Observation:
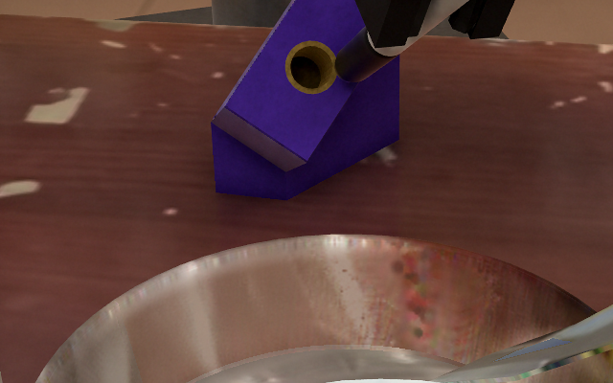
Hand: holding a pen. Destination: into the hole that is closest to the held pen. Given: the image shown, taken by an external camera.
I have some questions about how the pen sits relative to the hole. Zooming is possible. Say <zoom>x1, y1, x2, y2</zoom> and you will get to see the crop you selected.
<zoom>280, 0, 450, 170</zoom>
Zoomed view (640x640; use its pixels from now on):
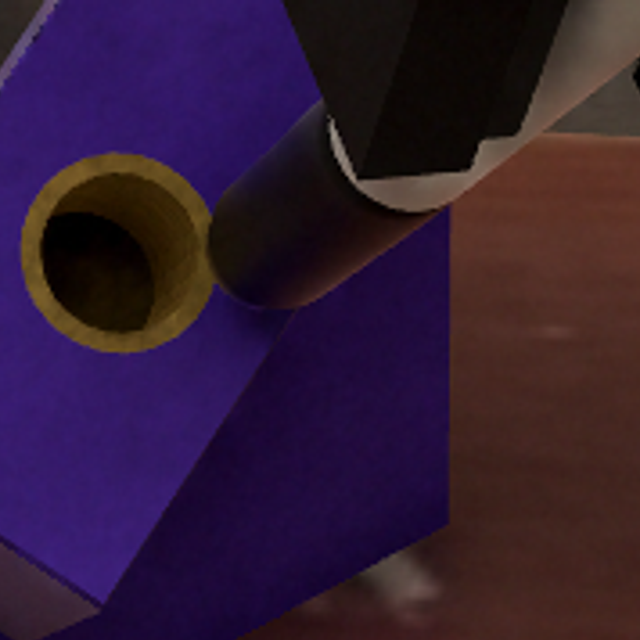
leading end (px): [257, 256]
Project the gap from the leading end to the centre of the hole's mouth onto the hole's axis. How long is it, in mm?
Unclear from nearly end-on: roughly 0 to 13 mm. A side view would help.
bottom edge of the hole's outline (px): [119, 333]
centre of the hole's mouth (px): [119, 252]
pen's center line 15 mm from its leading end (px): [331, 194]
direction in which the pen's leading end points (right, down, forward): [-0.28, 0.17, 0.95]
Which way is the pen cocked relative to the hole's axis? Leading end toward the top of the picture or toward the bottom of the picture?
down
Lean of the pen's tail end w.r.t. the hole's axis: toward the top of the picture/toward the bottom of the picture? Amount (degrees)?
up, 7.0°
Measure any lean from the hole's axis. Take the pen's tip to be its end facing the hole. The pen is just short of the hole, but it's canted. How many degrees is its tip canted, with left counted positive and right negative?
+7.2°
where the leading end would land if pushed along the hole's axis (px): [253, 259]
